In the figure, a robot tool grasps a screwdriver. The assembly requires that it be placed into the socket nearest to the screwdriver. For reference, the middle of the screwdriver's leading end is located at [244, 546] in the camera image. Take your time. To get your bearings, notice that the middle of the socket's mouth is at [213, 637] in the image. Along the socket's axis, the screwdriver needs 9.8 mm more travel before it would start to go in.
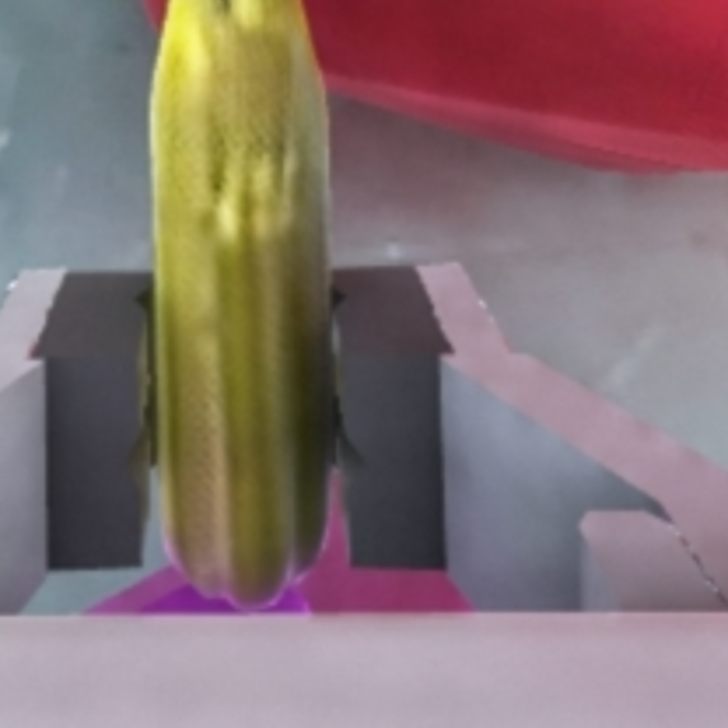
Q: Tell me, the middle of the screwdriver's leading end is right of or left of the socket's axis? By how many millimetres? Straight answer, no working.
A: right, 4 mm
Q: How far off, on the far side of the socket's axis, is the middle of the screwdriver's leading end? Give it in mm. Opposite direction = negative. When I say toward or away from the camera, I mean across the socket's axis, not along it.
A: -7
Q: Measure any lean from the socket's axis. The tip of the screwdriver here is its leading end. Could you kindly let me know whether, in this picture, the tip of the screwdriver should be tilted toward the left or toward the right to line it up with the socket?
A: The tip should be tilted toward the right.
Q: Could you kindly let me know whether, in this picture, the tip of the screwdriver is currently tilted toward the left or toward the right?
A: The tip is tilted toward the left.
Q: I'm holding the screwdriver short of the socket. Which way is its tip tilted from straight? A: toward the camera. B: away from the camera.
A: B
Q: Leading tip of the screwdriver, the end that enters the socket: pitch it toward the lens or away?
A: Toward the lens
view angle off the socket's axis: 64°
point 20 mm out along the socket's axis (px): [193, 411]
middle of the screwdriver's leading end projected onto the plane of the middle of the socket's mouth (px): [257, 672]
